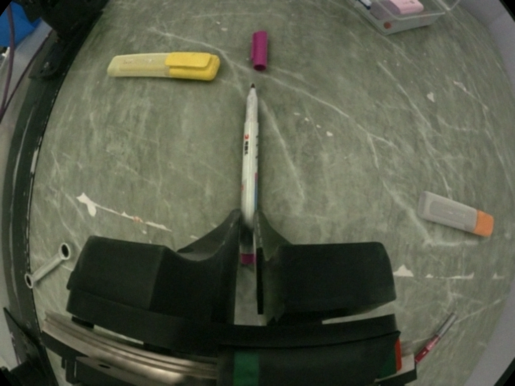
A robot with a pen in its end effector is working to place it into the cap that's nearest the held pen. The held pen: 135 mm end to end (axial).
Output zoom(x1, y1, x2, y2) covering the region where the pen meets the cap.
zoom(210, 20, 310, 120)
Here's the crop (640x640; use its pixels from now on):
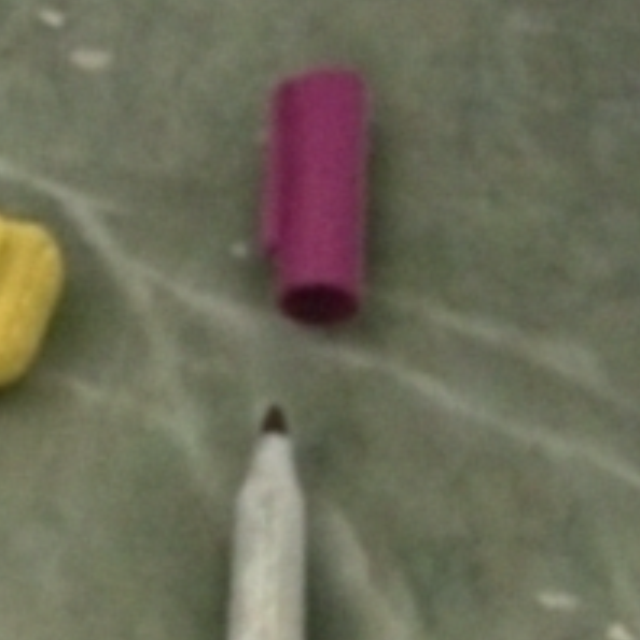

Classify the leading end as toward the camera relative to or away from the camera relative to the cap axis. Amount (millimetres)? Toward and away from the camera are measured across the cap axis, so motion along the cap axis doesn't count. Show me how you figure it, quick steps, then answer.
Leading end at (274, 404), cap at (318, 305)
Gap along the axis ≈ 17.2 mm
Pushed straight in, it lands at (279, 296)
Its miss has a component of 7.1 px toward the camera
Scale that way ≈ 4.35 px/mm
Offset = 7.1 / 4.35 = 1.6 mm
Final answer: toward, 1.6 mm

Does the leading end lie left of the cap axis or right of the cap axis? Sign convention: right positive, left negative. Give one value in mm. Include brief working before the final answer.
Leading end at (274, 404), cap at (318, 305)
Gap along the axis ≈ 17.2 mm
Pushed straight in, it lands at (279, 296)
Its miss has a component of 38.7 px left
Scale that way ≈ 7.85 px/mm
Offset = 38.7 / 7.85 = 4.9 mm
Final answer: -4.9
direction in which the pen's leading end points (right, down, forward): [0.03, -1.00, 0.06]
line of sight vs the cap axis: 54°
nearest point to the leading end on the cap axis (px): (314, 412)
